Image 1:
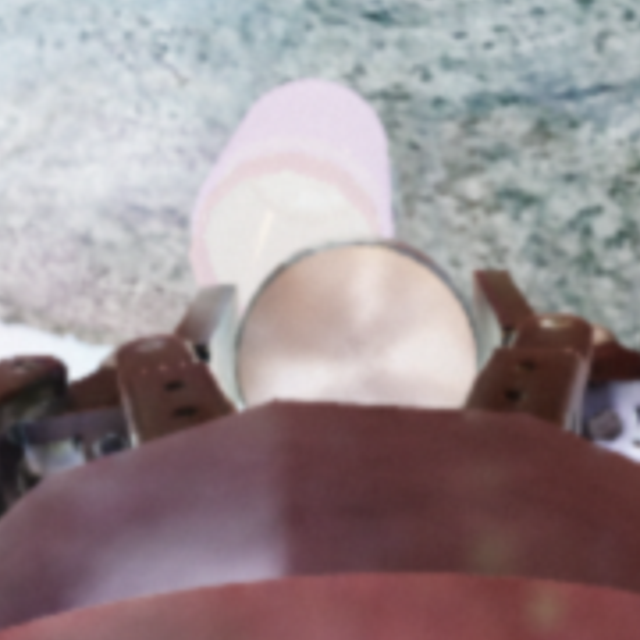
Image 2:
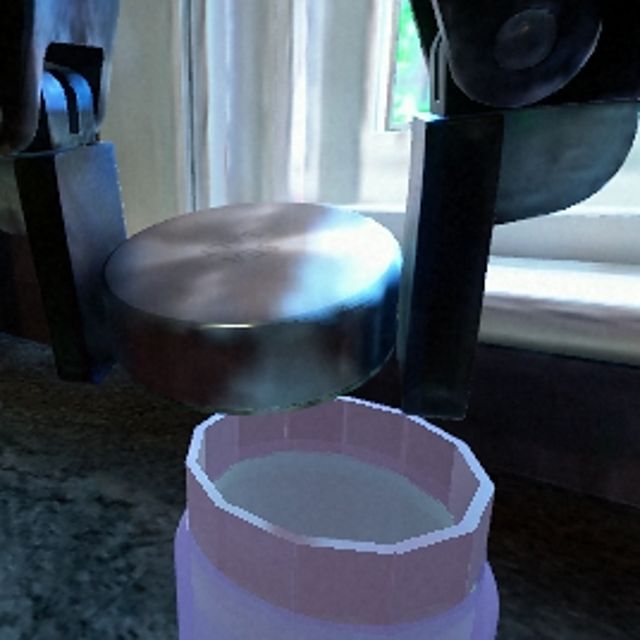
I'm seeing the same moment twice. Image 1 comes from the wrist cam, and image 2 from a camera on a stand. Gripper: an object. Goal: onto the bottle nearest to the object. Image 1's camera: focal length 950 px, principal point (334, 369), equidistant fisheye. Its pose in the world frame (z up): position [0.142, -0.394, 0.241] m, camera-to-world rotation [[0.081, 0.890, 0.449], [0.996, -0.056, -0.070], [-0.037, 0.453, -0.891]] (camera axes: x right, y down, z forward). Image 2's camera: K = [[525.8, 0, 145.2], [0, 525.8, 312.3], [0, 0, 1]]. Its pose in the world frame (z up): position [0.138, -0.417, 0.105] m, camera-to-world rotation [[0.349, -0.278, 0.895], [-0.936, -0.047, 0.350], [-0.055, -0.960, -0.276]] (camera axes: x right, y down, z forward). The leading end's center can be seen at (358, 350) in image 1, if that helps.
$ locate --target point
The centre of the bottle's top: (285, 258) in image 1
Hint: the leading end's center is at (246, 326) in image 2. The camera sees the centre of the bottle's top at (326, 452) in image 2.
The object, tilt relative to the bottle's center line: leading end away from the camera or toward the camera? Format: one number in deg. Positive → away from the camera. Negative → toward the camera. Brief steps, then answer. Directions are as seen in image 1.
Leading end at (358, 350)
10 mm back along its center line: (357, 361)
If it were straight, that would be at (357, 374)
The difference has a component of 12.4 px toward the camera
At about 4.94 px/mm, that's 12.4 / 4.94 = 2.5 mm
Its tail end leans asin(2.5 / 10) = 14° that way, so its leading end points away from the camera
So: 14

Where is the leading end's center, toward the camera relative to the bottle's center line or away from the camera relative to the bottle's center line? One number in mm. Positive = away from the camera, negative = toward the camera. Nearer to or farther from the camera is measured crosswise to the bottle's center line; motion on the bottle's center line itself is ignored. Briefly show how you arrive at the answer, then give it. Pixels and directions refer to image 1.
Image 1: leading end at (358, 350), bottle at (285, 258)
Image 2: leading end at (246, 326), bottle at (326, 452)
Let g be the gap along the axis, d the offset away from image 1's camera, and s the offset to the right in image 1
s ≈ 16.2 mm
In image 1 it looks 13.7 mm out along the axis: 0.36 g + 0.93 d - 0.11 s = 13.7
In image 2 it looks 18.6 mm out along the axis: 0.86 g + 0.49 d + 0.11 s = 18.6
Solving: g = 12.9 mm, d = 11.6 mm
So: 11.6

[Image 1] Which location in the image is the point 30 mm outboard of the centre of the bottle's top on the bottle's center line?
(270, 320)

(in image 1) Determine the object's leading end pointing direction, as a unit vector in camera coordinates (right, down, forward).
[0.04, -0.21, 0.98]

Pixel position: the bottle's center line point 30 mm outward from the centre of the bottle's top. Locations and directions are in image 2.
(336, 234)

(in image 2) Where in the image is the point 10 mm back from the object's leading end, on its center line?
(242, 272)

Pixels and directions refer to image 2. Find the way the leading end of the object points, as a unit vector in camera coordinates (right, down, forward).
[0.16, 0.86, 0.49]

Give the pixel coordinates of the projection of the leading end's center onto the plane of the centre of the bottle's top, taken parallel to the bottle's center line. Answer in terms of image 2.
(247, 397)

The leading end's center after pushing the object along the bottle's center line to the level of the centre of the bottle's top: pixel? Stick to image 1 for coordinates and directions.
(359, 323)
